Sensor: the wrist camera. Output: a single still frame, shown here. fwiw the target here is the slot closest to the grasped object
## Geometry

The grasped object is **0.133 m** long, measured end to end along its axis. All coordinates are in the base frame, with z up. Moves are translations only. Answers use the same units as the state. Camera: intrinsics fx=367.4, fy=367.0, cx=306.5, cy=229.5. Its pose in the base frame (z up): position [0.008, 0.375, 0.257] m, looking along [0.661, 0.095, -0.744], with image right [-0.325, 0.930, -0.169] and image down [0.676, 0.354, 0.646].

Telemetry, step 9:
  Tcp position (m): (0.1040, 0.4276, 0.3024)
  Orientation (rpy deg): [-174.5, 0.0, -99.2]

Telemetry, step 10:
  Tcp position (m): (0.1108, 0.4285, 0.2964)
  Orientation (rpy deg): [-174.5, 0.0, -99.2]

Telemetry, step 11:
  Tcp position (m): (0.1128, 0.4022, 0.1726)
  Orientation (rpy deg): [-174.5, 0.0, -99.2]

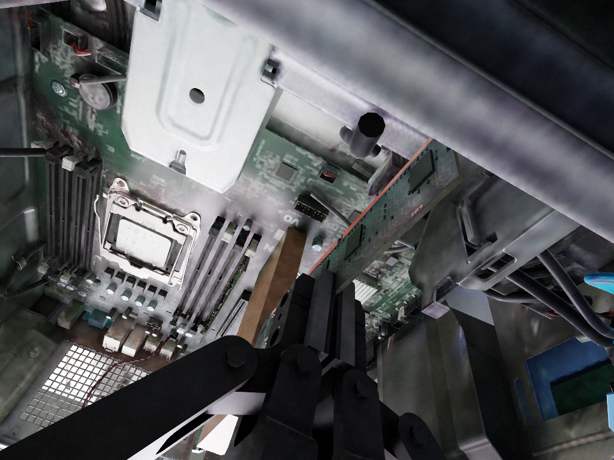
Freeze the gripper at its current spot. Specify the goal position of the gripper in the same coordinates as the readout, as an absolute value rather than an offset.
(0.1128, 0.4022, 0.1726)
